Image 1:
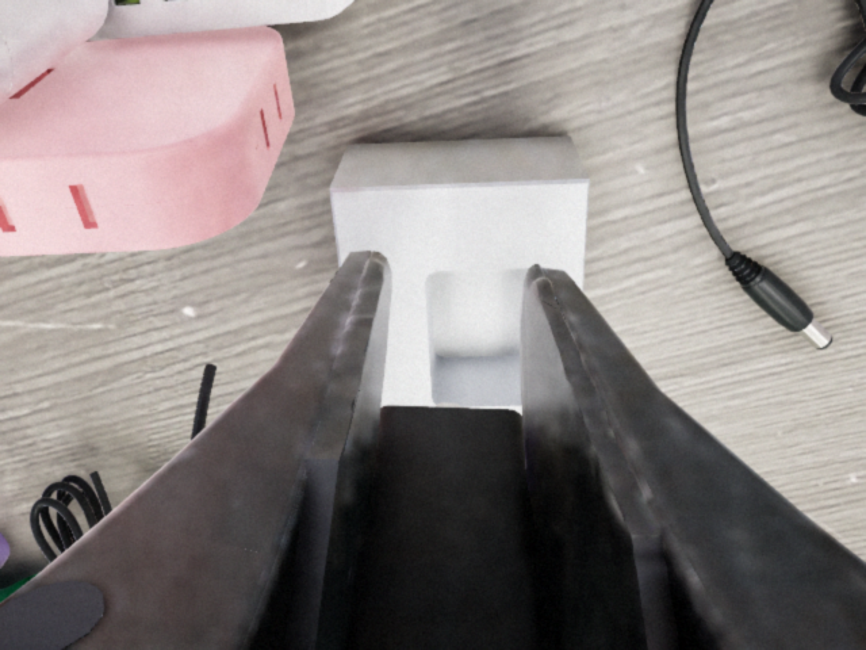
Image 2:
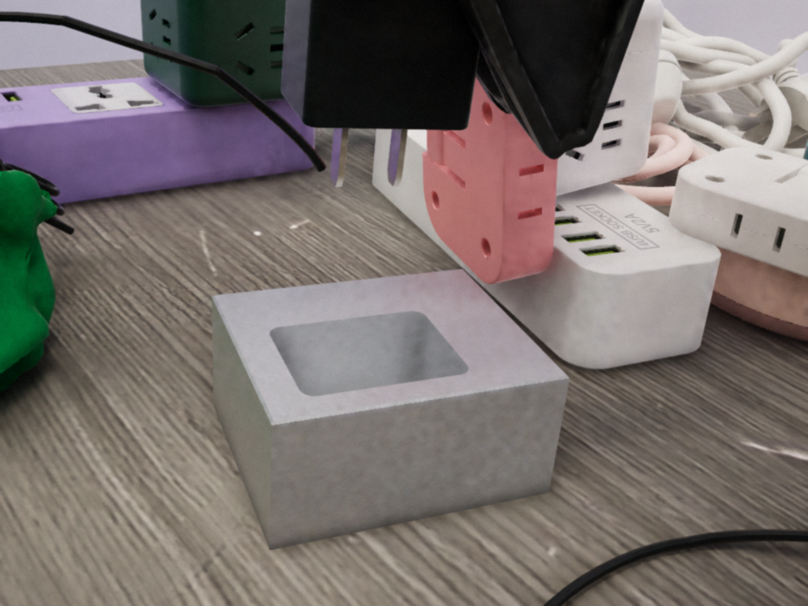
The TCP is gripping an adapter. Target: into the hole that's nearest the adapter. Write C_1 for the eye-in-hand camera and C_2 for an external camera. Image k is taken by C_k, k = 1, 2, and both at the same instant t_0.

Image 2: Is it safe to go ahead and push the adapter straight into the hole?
Not yet. Tilt the adapter's rear end 2 deg left, pivoting on its leading end. Twist it 4 deg counterclockwise, as seen from its rear end. Shift the adapter 2.8 mm right and 9.3 mm closer to the camera. Then guide it straight in.
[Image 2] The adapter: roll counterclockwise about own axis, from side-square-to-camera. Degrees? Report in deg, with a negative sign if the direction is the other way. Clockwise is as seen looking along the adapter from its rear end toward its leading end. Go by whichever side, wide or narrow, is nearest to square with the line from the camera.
18
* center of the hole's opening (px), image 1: [490, 341]
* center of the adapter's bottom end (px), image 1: [447, 432]
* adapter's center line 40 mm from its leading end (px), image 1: [444, 587]
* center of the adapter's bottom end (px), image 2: [365, 184]
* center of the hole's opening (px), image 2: [367, 350]
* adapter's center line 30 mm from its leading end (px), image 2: [379, 42]
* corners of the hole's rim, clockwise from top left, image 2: [266, 328], [420, 309], [473, 372], [303, 398]
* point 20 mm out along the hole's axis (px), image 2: [372, 268]
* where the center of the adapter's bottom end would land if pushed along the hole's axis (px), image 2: [356, 328]
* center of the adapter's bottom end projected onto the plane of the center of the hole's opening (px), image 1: [449, 339]
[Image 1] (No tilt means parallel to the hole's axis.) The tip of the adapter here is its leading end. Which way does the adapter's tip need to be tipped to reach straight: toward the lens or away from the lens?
Toward the lens, by 2°.
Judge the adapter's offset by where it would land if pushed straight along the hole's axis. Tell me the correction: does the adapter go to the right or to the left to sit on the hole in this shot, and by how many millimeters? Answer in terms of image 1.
To the right, 9.7 millimeters
